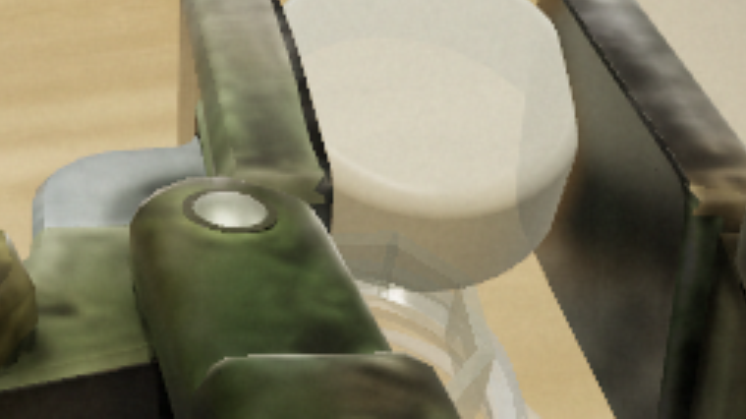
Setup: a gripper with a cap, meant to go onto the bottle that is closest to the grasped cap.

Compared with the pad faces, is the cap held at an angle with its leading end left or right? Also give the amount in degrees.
0.5° right
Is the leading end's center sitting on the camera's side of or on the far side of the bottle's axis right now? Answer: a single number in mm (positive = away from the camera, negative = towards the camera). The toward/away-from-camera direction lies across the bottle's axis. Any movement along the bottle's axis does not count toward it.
5.7
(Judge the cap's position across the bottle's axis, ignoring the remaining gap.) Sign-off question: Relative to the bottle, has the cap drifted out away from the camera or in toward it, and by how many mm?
Out away from the camera, 5.7 mm
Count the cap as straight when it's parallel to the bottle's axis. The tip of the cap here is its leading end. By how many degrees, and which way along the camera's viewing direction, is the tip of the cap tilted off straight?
5.1° away from the camera
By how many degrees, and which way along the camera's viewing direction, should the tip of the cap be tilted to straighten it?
5.1° toward the camera
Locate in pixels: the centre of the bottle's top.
[373, 320]
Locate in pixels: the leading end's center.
[403, 158]
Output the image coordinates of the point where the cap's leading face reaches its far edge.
[426, 42]
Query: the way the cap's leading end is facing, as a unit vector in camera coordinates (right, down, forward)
[-0.02, 0.70, 0.72]
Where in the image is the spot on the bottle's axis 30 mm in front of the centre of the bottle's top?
[424, 66]
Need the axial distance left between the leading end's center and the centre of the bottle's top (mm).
13.9
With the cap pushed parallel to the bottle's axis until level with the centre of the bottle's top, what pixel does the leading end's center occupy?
[381, 268]
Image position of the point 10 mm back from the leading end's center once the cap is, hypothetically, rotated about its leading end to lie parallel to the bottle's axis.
[420, 71]
